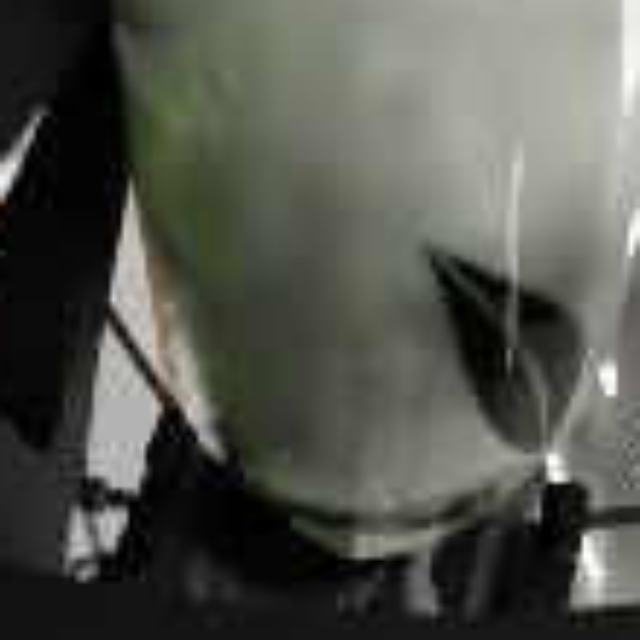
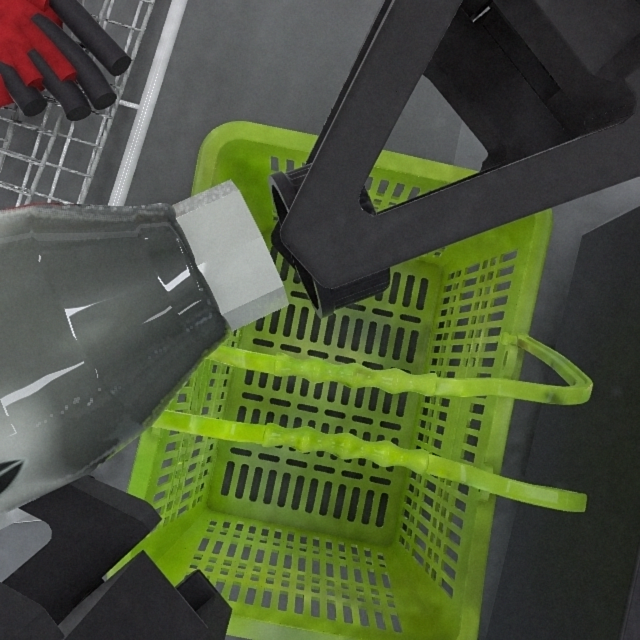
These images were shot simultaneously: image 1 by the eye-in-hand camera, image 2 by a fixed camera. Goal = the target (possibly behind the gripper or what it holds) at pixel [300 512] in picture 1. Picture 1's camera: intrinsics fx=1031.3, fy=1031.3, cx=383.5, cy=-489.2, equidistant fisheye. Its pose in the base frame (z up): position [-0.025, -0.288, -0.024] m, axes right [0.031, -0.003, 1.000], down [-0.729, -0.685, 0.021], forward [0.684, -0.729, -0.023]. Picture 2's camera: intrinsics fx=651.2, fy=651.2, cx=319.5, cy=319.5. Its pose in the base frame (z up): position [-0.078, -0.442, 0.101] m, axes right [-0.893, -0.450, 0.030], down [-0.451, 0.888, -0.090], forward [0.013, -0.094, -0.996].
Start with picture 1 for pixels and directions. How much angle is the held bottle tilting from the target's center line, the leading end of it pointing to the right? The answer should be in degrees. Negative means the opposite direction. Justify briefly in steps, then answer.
Leading end at (370, 489)
50 mm back along its center line: (382, 316)
If it were straight, that would be at (382, 294)
The difference has a component of 1.0 px to the left
At about 8.4 px/mm, that's 1.0 / 8.4 = 0.1 mm
Its tail end leans asin(0.1 / 50) = 0° that way
Final answer: 0
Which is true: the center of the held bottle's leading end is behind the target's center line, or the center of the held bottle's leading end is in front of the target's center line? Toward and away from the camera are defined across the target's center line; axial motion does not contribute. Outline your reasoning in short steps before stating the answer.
Picture 1: leading end at (370, 489), target at (300, 512)
Picture 2: leading end at (260, 242), target at (295, 247)
Let g be the gap along the axis, d the offset away from picture 1's camera, and s the offset to the right in picture 1
s ≈ 10.4 mm
In picture 1 it looks 3.8 mm out along the axis: 0.49 g + 0.87 d - 0.05 s = 3.8
In picture 2 it looks 6.1 mm out along the axis: 1.0 g + 0.02 d - 0.08 s = 6.1
Solving: g = 6.9 mm, d = 1.1 mm
Final answer: Behind
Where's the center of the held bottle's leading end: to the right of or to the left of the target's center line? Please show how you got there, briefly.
Leading end at (370, 489), target at (300, 512)
Gap along the axis ≈ 6.9 mm
Pushed straight in, it lands at (369, 509)
Its miss has a component of 69.0 px to the right
Scale that way ≈ 6.63 px/mm
Offset = 69.0 / 6.63 = 10.4 mm
Final answer: Right
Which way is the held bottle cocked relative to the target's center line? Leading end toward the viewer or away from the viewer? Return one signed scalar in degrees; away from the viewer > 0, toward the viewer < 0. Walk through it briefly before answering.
If it were straight, the held bottle would be seen about 31° from end-on
It's seen about 27° from end-on
Its tail end leans 31 - 27 = 4° toward the viewer, so its leading end points away from the viewer
Final answer: 4
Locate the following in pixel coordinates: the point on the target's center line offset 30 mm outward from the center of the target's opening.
(297, 415)
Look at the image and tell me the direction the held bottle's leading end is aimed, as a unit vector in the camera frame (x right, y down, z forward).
[-0.04, 0.99, 0.16]
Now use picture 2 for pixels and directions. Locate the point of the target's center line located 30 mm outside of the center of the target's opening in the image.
(161, 297)
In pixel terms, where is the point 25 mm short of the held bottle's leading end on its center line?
(143, 295)
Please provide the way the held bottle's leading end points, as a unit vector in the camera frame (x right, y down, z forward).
[0.90, -0.42, 0.08]
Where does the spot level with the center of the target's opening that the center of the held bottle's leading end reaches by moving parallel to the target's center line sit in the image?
(293, 230)
